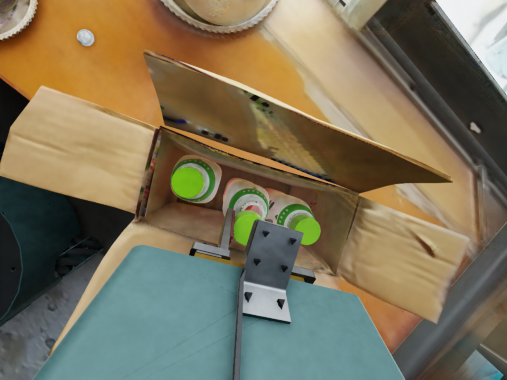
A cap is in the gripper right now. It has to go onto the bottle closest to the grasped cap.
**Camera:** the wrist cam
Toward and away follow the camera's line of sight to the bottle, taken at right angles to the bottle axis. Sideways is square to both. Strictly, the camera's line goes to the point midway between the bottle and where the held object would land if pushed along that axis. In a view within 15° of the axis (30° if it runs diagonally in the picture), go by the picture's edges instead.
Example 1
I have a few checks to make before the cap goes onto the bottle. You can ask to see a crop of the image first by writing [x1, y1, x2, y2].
[180, 180, 280, 280]
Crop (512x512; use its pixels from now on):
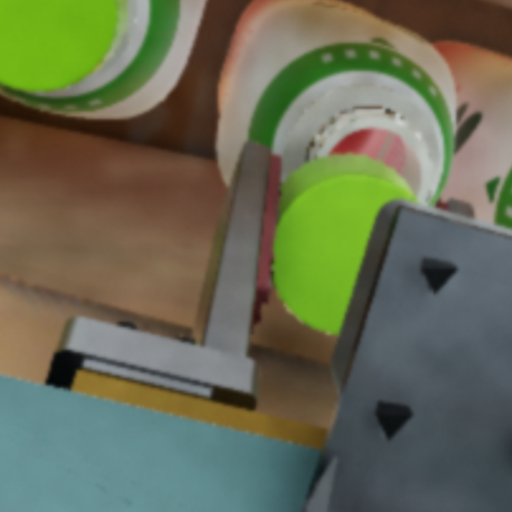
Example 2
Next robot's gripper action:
Shift the cap 10.2 mm right and 4.4 mm towards the camera. Then push it straight on.
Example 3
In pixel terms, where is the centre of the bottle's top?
x=372, y=177
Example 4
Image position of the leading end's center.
x=343, y=232
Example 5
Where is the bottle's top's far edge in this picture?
x=399, y=229
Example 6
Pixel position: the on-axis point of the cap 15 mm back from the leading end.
x=352, y=254
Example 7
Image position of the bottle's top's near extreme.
x=344, y=124
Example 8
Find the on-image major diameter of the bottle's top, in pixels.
121 px
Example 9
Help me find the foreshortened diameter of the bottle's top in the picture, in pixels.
116 px
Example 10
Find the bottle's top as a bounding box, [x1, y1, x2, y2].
[312, 117, 431, 235]
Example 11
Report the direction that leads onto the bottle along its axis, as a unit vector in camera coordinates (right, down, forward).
[-0.14, -0.10, 0.99]
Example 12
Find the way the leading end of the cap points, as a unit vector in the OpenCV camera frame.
[-0.14, -0.10, 0.99]
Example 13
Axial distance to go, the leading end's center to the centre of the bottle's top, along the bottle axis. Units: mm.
Unclear from nearly end-on: roughly 0 to 20 mm. A side view would settle it.
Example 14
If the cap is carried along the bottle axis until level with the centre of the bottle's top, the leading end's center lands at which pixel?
x=337, y=219
